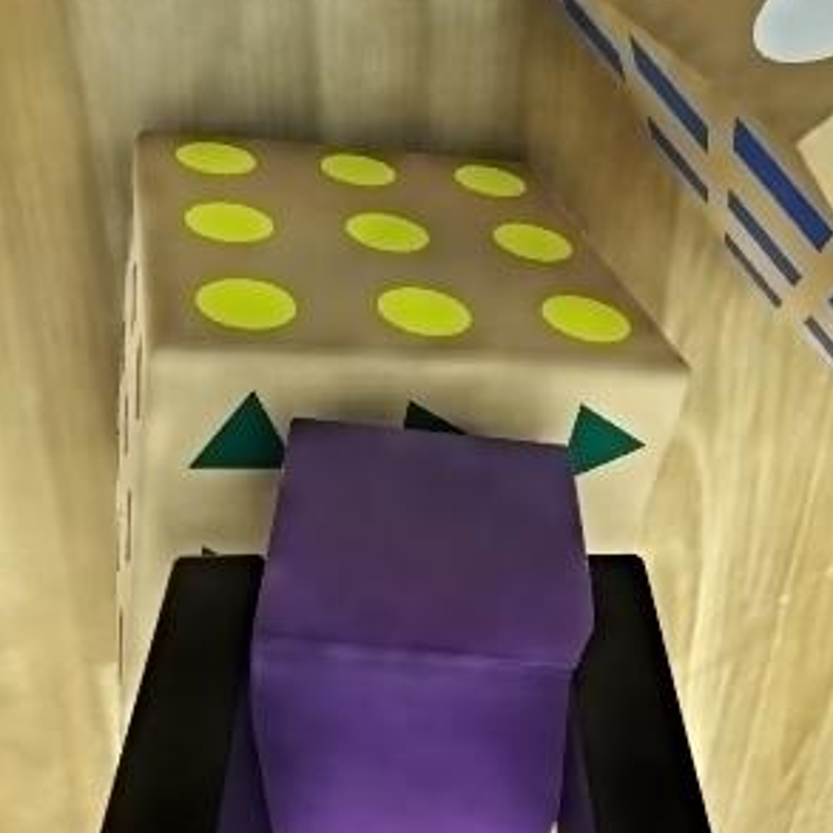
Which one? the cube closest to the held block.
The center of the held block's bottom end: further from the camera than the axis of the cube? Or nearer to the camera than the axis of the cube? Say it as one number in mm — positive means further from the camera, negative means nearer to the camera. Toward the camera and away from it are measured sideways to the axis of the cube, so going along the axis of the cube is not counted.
-11
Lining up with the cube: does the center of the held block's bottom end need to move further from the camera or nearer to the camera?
Further
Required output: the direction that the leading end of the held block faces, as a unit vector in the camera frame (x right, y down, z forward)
[0.01, -0.57, 0.82]
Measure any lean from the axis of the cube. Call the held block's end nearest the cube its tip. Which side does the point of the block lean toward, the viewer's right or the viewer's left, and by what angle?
The viewer's right, 14.4°
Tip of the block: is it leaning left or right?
Right.
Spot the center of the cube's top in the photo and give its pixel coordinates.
(397, 579)
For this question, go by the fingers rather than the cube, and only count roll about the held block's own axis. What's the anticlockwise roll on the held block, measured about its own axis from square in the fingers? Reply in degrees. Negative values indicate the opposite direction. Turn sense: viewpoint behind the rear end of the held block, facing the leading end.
-7.9
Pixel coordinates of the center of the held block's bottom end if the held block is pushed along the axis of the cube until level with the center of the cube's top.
(403, 496)
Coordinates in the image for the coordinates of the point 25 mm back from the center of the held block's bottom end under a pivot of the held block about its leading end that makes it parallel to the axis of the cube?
(489, 748)
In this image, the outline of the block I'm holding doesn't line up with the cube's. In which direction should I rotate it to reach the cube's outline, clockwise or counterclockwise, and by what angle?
Clockwise, 4.1°.
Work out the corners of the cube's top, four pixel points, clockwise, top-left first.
(150, 356), (701, 372), (569, 734), (120, 769)
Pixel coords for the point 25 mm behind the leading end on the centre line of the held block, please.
(409, 763)
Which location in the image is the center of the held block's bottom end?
(415, 532)
